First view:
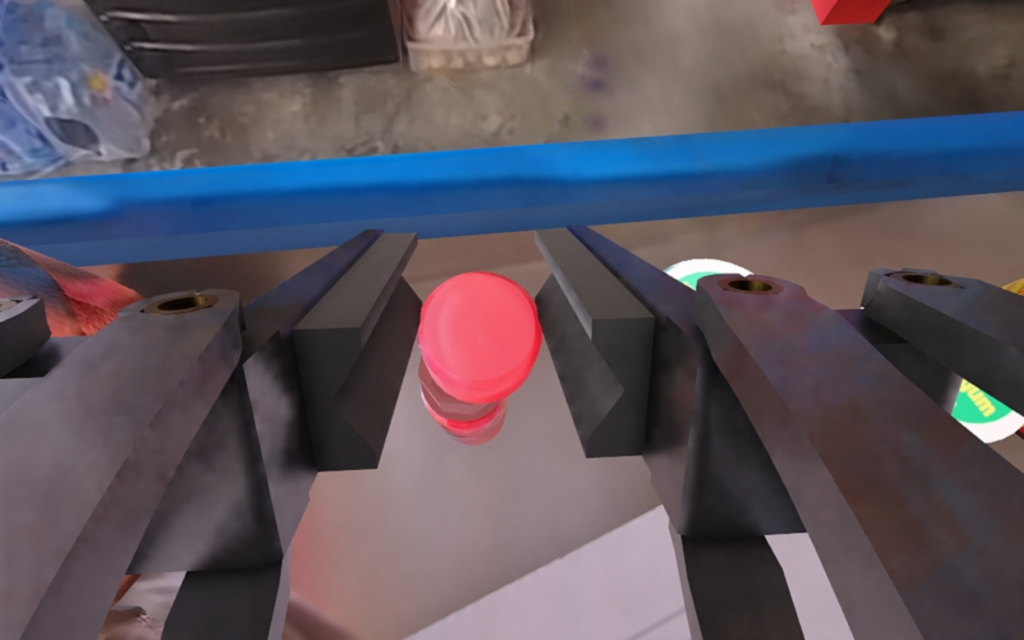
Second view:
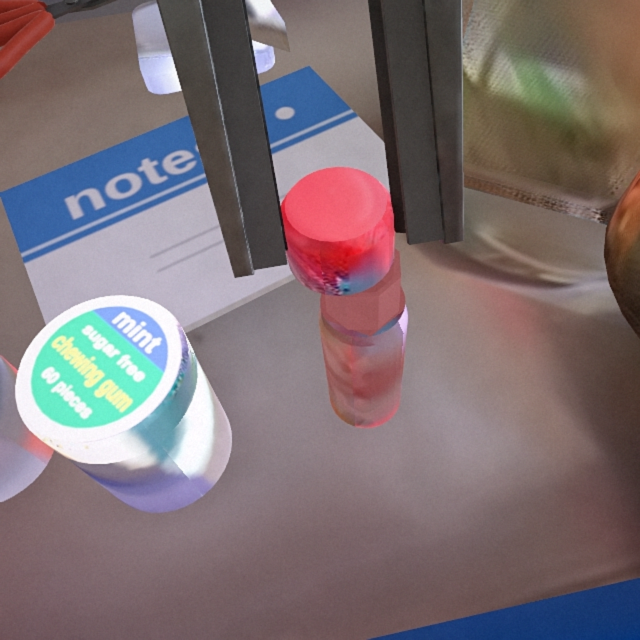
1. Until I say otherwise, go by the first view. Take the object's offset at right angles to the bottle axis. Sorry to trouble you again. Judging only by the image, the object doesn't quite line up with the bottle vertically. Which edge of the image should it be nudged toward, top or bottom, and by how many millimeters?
Bottom, 2.0 mm
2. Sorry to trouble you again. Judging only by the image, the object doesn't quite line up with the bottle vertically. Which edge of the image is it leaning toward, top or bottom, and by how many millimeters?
Top, 2.0 mm
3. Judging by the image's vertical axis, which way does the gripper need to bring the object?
Down
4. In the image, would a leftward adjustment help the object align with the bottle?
Yes
